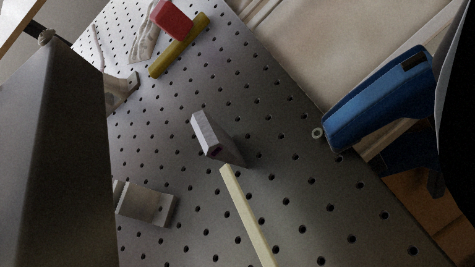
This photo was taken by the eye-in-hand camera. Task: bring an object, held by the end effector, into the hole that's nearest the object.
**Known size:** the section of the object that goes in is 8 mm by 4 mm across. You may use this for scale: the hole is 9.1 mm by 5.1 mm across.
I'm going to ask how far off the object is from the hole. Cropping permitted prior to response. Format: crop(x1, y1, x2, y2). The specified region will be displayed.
crop(190, 90, 290, 190)
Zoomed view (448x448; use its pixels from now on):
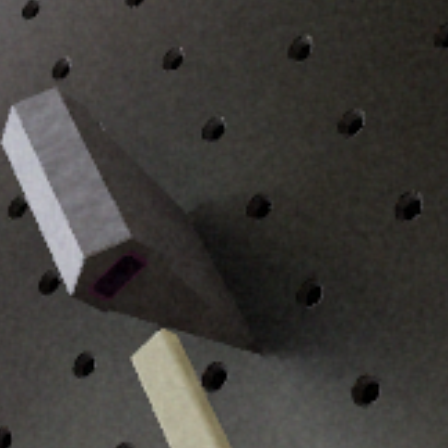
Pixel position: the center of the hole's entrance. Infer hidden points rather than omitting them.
(118, 276)
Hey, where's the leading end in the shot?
(153, 345)
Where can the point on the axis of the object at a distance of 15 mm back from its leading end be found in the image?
(184, 413)
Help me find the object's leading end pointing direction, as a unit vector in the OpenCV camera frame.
[-0.35, -0.63, 0.69]
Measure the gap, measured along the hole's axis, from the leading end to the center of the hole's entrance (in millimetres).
21
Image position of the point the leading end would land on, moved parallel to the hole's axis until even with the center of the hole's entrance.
(110, 257)
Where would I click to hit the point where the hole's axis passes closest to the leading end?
(160, 363)
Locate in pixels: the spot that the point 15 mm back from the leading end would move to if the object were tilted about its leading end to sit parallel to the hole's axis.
(186, 413)
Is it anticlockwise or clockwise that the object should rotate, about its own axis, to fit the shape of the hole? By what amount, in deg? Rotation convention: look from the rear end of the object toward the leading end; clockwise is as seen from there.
1° clockwise
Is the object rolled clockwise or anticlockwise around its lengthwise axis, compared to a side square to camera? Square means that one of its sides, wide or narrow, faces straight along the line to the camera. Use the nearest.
Anticlockwise
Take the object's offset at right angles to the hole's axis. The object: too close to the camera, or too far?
Too close
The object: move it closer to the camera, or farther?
Farther
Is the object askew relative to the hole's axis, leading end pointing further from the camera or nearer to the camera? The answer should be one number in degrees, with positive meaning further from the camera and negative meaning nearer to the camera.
1
